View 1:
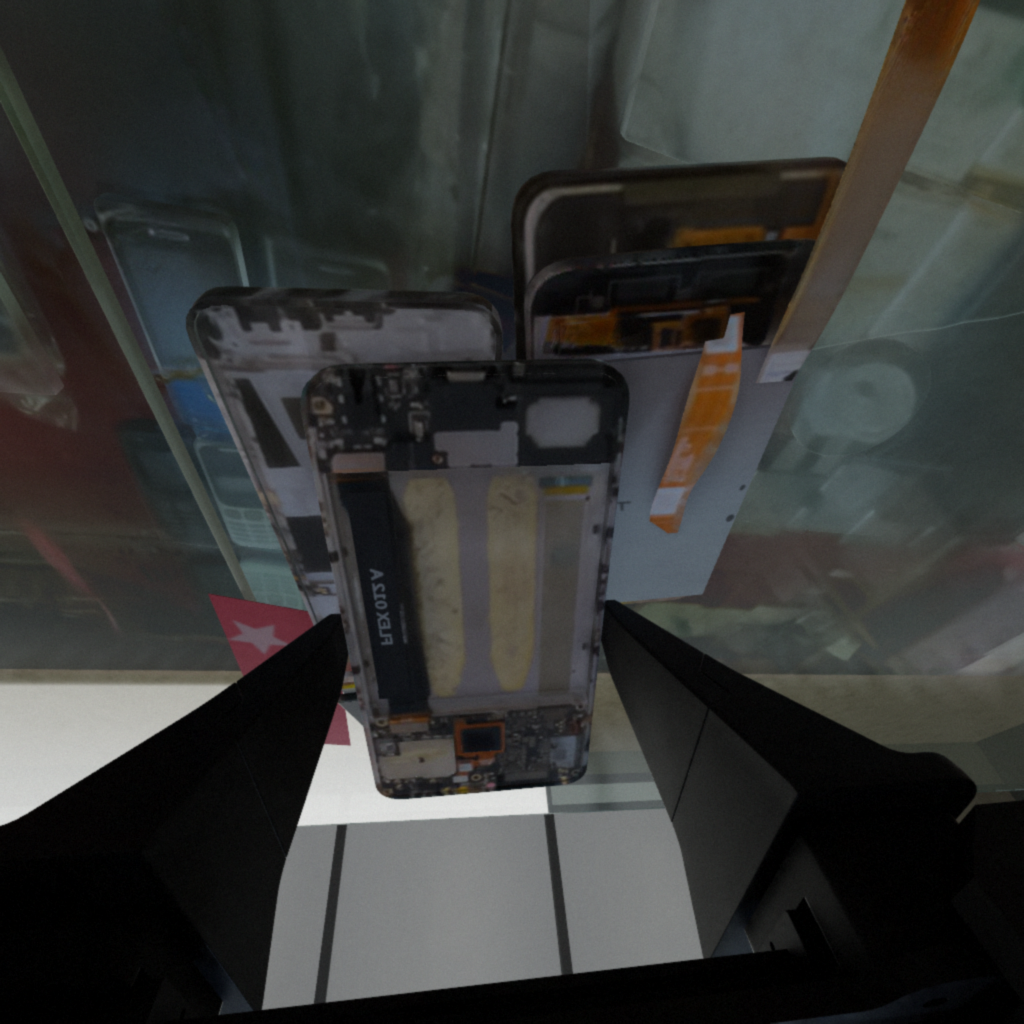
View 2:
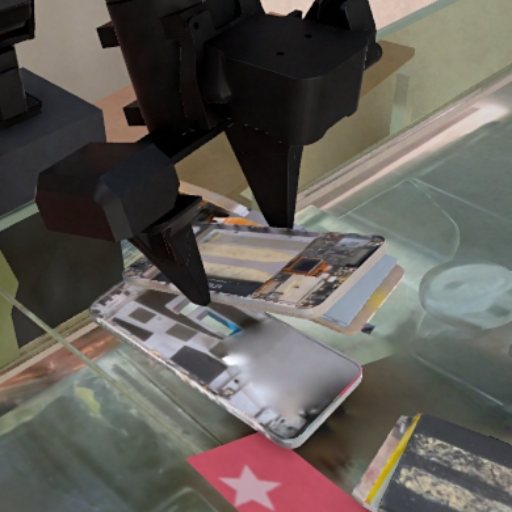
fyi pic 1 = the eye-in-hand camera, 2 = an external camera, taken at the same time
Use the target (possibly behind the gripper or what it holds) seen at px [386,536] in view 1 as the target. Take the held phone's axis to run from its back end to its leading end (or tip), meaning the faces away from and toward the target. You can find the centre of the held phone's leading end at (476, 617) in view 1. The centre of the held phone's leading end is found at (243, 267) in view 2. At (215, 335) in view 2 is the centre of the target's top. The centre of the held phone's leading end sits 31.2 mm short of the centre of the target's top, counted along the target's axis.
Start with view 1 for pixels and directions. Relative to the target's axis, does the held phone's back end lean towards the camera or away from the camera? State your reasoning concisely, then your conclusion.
Leading end at (476, 617)
10 mm back along its center line: (477, 643)
If it were straight, that would be at (477, 651)
The difference has a component of 6.1 px towards the camera
At about 1.86 px/mm, that's 6.1 / 1.86 = 3.3 mm
Its back end leans asin(3.3 / 10) = 19° that way, so its leading end points away from the camera
=> Towards

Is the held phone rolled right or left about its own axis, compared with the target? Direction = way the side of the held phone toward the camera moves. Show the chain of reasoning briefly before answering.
Across its leading end, its midline runs from (349, 625) to (598, 610)
Matched to the target, that would run from (348, 621) to (597, 614)
So it's rolled about 2° left
=> Left

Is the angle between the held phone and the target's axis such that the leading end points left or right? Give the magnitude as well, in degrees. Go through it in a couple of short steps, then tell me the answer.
Leading end at (476, 617)
10 mm back along its center line: (477, 643)
If it were straight, that would be at (477, 651)
The difference has a component of 1.1 px left
At about 3.82 px/mm, that's 1.1 / 3.82 = 0.3 mm
Its back end leans asin(0.3 / 10) = 2° that way, so its leading end points right
=> 2° right

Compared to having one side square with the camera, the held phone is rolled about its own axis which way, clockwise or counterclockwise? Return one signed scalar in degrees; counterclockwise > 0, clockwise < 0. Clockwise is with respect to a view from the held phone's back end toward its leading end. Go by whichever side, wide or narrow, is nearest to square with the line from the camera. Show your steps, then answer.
Across its leading end, its midline runs from (349, 625) to (598, 610)
Square to the camera, that would run from (349, 626) to (598, 609)
So it's rolled about 0°
=> 0
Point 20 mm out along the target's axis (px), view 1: (380, 590)
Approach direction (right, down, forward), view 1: [-0.08, -0.74, 0.67]
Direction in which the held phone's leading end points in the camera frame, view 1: [-0.10, -0.48, 0.87]
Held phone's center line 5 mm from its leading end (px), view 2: (240, 259)
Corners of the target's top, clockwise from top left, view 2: (81, 308), (158, 253), (371, 367), (292, 448)
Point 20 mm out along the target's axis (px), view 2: (214, 309)
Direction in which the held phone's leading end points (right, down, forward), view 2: [0.35, 0.85, 0.39]
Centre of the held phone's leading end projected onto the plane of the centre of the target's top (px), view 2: (243, 308)
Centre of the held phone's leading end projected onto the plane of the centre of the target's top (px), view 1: (473, 531)
